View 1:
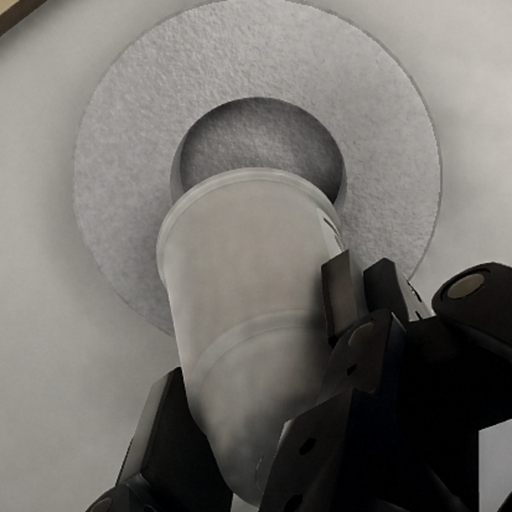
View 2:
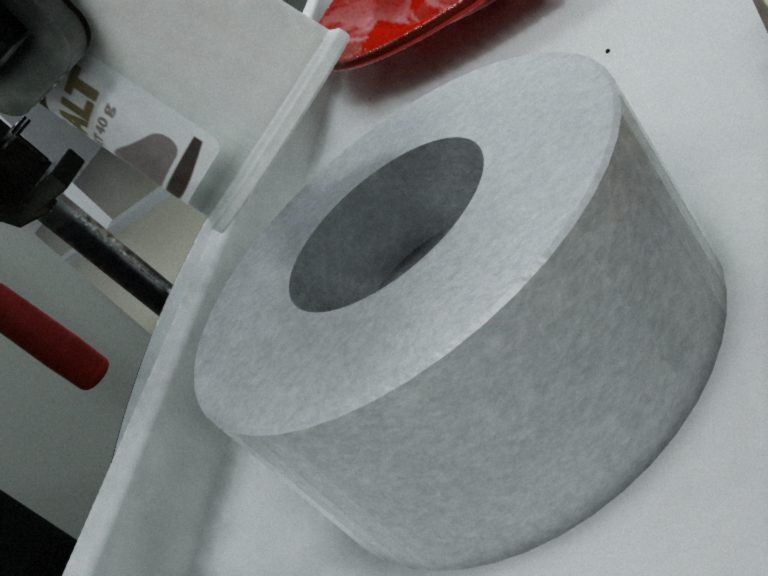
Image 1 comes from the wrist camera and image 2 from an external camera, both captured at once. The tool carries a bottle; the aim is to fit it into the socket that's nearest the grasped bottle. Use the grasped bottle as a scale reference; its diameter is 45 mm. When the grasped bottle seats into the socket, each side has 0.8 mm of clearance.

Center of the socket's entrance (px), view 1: [258, 185]
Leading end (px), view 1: [250, 247]
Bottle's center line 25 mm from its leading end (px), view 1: [264, 310]
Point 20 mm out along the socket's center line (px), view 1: [256, 202]
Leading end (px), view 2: [285, 136]
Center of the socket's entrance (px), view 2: [381, 220]
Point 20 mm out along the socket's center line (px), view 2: [315, 143]
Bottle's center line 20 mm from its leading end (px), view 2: [194, 75]
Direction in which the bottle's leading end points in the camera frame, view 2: [0.82, 0.52, 0.24]
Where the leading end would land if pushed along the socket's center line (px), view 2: [355, 216]
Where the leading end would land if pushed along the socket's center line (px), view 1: [254, 224]
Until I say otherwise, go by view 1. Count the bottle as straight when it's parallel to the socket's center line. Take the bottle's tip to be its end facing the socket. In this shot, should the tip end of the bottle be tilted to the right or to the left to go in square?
It should be tilted to the right.
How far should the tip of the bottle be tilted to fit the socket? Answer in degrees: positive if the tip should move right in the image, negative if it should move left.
+8.7°
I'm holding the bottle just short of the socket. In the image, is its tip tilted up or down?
Up
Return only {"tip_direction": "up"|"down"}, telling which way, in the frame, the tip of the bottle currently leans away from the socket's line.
{"tip_direction": "up"}
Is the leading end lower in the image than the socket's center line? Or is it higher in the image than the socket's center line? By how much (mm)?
11 mm lower
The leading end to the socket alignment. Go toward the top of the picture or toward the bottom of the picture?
Up
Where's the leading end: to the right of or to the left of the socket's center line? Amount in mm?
1 mm left
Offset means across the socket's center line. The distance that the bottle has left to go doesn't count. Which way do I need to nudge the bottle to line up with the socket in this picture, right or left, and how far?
Right, 1 mm
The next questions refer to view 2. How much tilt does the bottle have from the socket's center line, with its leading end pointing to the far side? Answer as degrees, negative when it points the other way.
-12.1
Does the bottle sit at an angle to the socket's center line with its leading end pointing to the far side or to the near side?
Near side
